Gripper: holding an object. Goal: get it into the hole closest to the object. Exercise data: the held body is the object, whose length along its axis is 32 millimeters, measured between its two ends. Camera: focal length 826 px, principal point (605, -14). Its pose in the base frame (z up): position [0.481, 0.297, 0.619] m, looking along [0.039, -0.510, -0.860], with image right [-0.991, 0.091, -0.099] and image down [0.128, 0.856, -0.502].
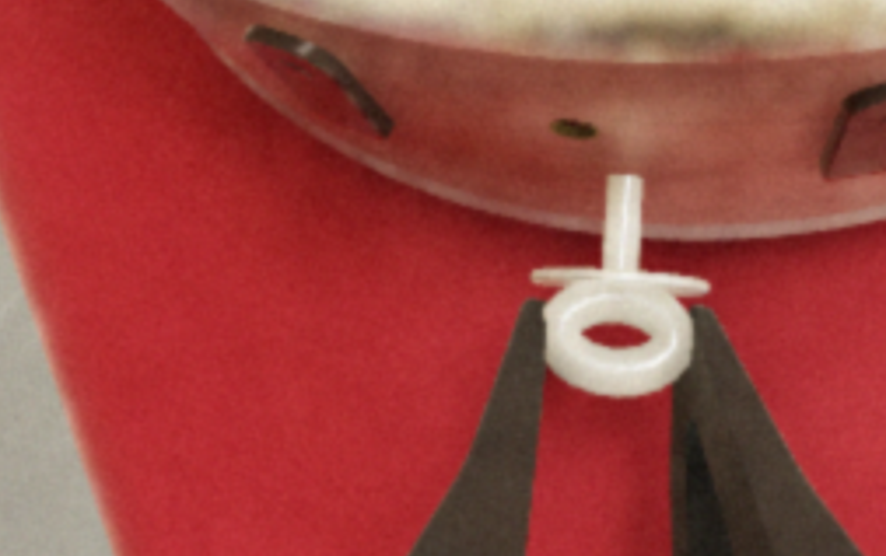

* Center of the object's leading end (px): (625, 177)
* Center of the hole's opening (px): (574, 131)
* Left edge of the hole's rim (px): (554, 128)
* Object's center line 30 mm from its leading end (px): (613, 384)
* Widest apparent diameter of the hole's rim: 41 px
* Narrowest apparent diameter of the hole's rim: 13 px
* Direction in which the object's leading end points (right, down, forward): [0.06, -0.91, 0.40]
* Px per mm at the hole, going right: 6.5
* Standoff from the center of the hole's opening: 0.35 cm
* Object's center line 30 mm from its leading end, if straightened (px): (600, 382)
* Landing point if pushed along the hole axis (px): (627, 156)
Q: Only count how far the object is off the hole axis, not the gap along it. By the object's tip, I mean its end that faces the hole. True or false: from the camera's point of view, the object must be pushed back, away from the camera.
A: False
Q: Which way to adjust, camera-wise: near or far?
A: Near.
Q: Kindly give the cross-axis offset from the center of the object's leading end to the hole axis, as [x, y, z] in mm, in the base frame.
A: [7.3, -1.6, 10.1]
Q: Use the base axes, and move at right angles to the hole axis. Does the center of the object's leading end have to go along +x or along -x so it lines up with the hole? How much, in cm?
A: +x, 0.73 cm
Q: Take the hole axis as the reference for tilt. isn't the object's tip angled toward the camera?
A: yes
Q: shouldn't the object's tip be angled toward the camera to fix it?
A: no
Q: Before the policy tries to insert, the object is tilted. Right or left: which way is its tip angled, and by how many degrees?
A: Left, 4 degrees
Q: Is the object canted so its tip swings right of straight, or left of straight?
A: Left
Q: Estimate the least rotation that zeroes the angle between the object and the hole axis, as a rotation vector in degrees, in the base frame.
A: [6, -1, -3]
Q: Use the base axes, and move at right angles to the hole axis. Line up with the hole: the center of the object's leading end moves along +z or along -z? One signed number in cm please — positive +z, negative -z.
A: 1.01
